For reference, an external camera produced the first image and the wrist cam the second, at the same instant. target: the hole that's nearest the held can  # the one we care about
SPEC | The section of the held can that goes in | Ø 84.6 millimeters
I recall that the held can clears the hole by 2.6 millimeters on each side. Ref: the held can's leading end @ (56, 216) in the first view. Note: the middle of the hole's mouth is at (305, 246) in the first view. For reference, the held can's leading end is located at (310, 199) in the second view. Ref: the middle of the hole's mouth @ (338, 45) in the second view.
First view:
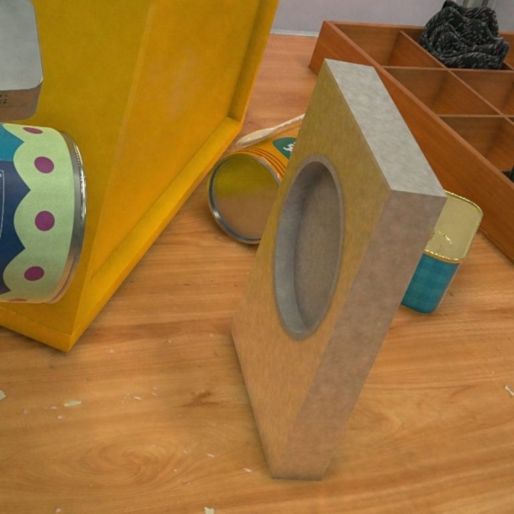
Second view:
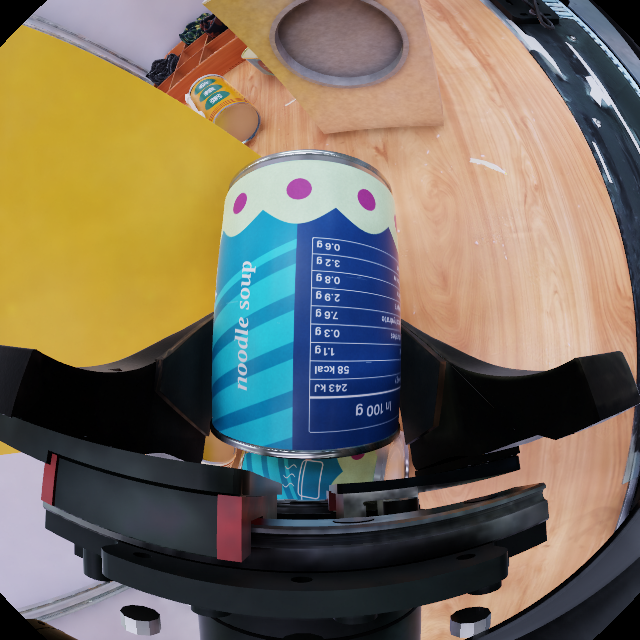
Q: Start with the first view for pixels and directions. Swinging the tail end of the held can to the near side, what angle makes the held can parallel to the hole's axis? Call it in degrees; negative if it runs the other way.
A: -10
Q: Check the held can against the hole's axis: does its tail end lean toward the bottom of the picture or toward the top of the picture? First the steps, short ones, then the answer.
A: Leading end at (56, 216)
20 mm back along its center line: (16, 213)
If it were straight, that would be at (14, 211)
The difference has a component of 1.4 px toward the bottom of the picture
At about 2.09 px/mm, that's 1.4 / 2.09 = 0.7 mm
Its tail end leans asin(0.7 / 20) = 2° that way, so its leading end points toward the top of the picture
Final answer: down
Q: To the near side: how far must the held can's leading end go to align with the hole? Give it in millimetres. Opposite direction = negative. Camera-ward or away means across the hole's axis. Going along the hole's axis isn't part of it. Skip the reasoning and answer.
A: -0.6
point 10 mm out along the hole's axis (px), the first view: (287, 244)
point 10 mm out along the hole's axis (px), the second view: (336, 53)
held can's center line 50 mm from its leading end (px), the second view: (307, 294)
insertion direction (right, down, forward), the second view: [0.14, -0.99, -0.02]
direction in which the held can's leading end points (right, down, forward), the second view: [0.02, -0.99, 0.11]
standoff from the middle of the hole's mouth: 131.0 mm
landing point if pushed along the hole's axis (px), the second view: (338, 44)
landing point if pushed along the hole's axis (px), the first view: (306, 246)
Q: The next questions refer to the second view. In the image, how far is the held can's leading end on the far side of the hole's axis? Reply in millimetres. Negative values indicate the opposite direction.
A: -0.7
